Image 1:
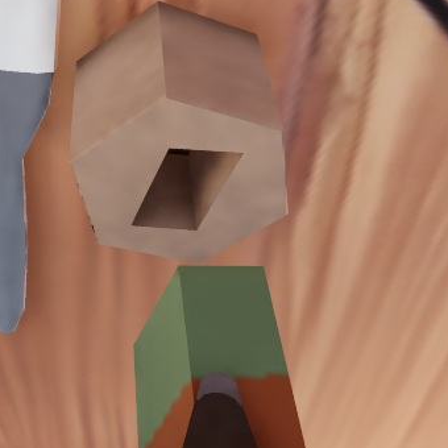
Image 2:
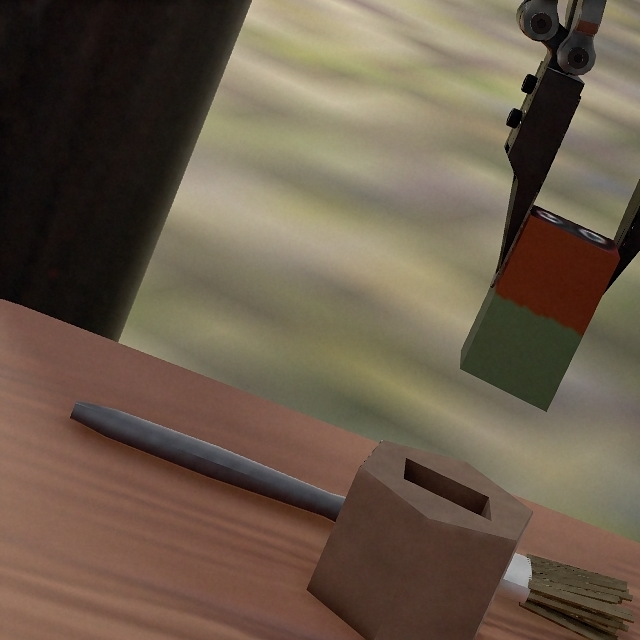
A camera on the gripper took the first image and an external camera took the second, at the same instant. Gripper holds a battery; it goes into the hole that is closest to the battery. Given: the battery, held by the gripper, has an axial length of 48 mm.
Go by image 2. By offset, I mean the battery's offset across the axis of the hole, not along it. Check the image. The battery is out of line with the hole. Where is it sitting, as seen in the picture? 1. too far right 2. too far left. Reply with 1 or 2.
1
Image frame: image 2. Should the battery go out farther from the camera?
No
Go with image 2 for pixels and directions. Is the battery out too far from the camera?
Yes
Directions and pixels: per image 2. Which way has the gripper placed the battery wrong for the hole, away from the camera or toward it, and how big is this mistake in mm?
Away from the camera, 1 mm.
